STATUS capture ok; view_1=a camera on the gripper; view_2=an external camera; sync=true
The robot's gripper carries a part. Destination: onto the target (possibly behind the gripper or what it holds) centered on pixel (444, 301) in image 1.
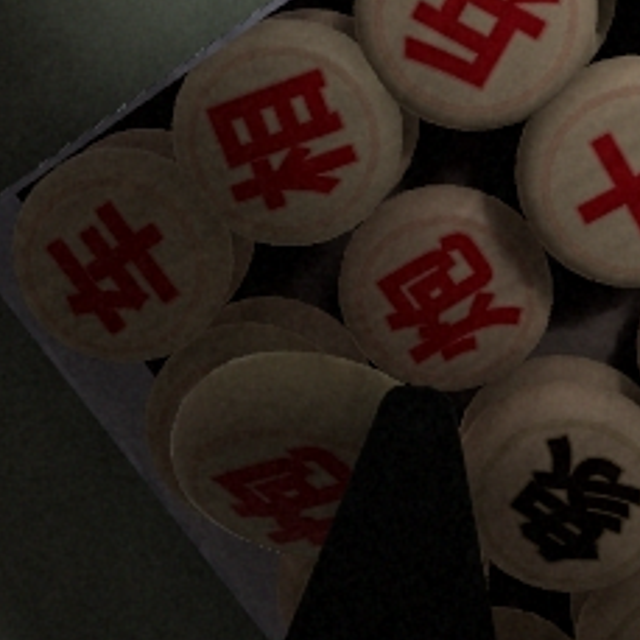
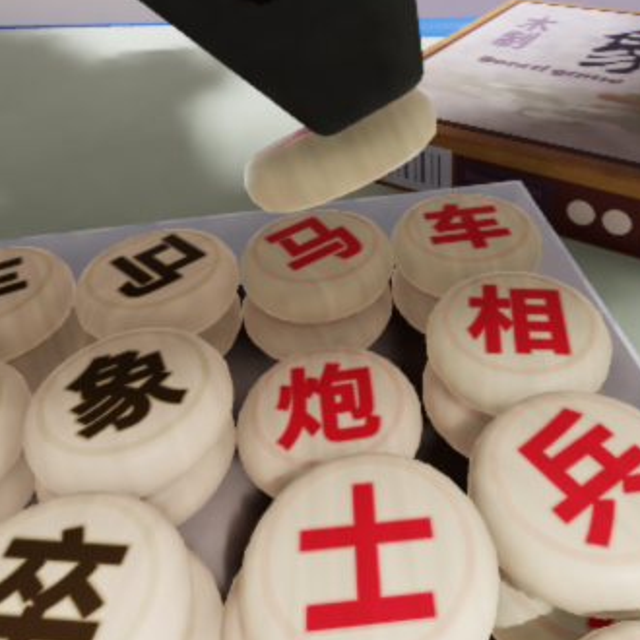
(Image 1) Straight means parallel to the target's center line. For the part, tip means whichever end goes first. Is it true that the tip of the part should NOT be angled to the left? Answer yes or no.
no
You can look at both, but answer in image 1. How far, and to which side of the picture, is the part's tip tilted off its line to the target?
3° to the right
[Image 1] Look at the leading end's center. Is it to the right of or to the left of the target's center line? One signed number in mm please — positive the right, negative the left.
-12.1
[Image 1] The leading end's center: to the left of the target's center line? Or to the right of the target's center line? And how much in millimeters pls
left, 12.1 mm
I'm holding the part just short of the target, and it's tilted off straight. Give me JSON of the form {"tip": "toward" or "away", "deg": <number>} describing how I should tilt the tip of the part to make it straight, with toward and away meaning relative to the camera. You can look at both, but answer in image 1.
{"tip": "away", "deg": 28}
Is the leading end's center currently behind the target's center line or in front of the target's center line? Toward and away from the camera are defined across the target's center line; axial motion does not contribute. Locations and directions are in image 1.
behind
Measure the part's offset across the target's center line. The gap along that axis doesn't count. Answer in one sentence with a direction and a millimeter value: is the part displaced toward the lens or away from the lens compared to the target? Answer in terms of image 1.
It is displaced 1.0 mm away from the lens.
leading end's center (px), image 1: (320, 423)
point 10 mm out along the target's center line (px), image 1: (445, 336)
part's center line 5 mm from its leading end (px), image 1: (311, 470)
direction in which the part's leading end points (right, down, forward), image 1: [0.17, -0.63, 0.76]
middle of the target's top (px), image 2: (327, 401)
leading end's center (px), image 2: (353, 175)
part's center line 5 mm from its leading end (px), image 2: (337, 141)
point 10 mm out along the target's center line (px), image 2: (321, 349)
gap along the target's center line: 30.8 mm
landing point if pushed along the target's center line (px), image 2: (366, 347)
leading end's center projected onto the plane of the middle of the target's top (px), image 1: (346, 298)
